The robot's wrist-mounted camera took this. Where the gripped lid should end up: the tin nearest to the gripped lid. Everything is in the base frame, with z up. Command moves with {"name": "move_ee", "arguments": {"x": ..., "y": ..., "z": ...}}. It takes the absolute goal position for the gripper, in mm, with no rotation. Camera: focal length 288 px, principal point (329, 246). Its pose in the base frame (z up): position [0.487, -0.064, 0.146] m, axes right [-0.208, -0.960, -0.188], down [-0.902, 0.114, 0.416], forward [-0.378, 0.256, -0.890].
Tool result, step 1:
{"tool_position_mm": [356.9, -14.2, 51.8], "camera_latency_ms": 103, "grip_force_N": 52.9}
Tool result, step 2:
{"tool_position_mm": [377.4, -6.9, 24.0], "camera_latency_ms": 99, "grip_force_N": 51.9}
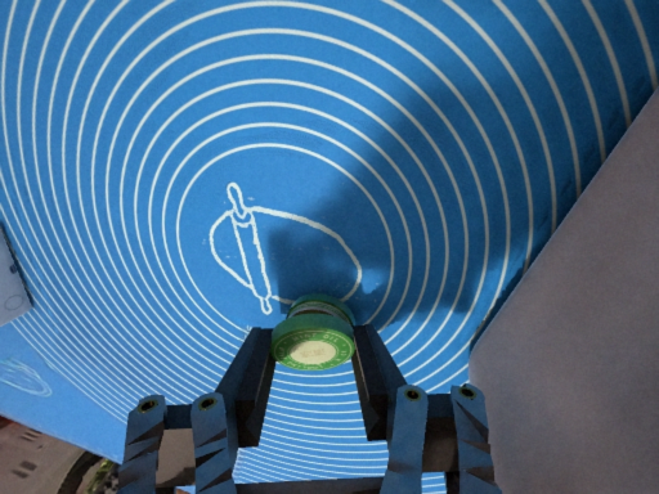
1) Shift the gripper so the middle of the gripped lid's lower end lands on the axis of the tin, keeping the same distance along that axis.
{"name": "move_ee", "arguments": {"x": 369.4, "y": -4.8, "z": 24.0}}
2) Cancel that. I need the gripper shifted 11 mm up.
{"name": "move_ee", "arguments": {"x": 377.4, "y": -6.9, "z": 35.0}}
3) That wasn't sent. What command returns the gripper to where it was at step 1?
{"name": "move_ee", "arguments": {"x": 356.9, "y": -14.2, "z": 51.8}}
